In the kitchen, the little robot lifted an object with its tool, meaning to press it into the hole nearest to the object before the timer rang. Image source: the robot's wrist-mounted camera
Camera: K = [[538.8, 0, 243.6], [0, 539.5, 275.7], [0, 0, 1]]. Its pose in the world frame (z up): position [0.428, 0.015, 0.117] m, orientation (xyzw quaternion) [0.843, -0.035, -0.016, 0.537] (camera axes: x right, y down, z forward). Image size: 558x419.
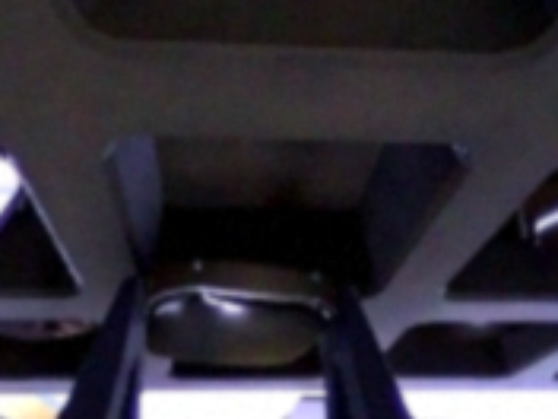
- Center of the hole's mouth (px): [274, 240]
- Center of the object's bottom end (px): [233, 291]
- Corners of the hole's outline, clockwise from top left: [98, 135], [487, 146], [375, 300], [144, 298]
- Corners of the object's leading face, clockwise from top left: [164, 241], [337, 261], [281, 326], [152, 315]
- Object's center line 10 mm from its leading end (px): [232, 330]
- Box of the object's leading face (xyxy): [152, 241, 337, 326]
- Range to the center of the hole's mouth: 11.4 cm
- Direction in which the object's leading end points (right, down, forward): [0.02, -0.91, 0.41]
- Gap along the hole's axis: 2.8 mm
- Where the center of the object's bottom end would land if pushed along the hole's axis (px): [233, 281]
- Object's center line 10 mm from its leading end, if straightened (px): [233, 330]
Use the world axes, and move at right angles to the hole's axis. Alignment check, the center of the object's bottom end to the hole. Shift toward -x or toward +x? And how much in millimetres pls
+x, 10.6 mm
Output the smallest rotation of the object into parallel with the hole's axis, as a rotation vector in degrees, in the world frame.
[-1, 2, 0]
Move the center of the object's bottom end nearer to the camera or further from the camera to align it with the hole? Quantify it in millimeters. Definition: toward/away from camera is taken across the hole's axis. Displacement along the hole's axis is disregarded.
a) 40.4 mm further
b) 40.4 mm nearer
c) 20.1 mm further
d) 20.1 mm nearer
d
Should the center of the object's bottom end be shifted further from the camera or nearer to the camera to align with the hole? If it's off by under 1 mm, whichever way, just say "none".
Nearer
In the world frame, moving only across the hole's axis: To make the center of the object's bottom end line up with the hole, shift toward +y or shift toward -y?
+y
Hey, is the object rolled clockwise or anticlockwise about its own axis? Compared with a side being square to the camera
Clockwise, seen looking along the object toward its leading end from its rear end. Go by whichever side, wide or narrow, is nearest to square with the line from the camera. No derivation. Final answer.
Clockwise
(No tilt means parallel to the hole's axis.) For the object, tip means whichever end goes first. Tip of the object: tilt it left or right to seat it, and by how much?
Left by 2°
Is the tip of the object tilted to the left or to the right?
The tip is tilted to the right.
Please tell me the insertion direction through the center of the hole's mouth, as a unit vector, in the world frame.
[0.00, 0.00, -1.00]
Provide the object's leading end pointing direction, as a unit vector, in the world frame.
[0.03, 0.01, -1.00]
